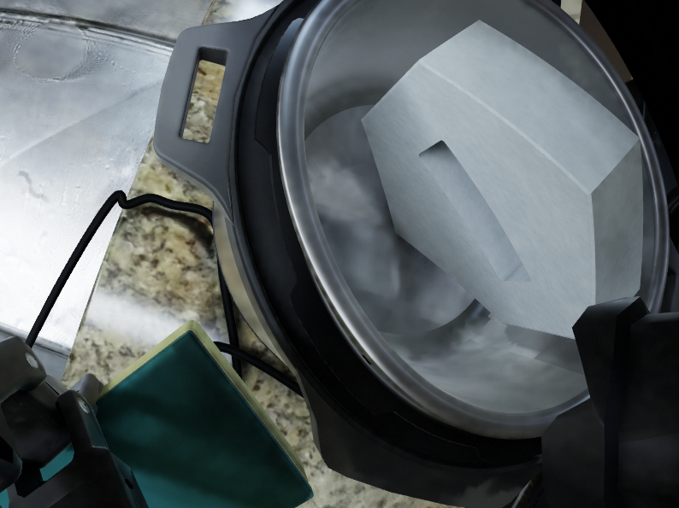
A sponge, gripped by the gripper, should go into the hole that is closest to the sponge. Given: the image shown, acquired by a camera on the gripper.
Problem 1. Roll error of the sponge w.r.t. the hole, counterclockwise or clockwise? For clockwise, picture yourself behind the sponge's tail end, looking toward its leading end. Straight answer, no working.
clockwise
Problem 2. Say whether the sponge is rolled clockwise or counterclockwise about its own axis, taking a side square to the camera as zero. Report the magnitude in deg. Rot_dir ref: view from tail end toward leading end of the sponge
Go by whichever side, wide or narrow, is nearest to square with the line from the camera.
21 degrees clockwise
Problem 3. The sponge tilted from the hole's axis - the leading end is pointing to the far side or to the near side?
near side
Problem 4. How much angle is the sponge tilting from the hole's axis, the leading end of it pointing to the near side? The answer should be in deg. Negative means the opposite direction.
4
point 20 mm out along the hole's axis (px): (448, 240)
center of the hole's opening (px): (476, 214)
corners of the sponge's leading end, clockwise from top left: (193, 314), (305, 460), (317, 497), (189, 332)
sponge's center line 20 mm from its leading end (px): (207, 437)
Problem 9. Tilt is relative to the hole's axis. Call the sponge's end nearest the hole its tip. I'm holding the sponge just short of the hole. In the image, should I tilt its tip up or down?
Up
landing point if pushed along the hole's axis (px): (516, 184)
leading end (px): (256, 404)
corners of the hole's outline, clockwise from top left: (416, 154), (442, 139), (533, 282), (500, 280)
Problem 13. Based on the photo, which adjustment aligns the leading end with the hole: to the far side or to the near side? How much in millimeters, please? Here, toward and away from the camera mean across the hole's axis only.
40 mm to the far side
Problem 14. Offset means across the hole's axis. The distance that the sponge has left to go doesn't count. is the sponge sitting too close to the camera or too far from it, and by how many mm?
too close to the camera, 40 mm
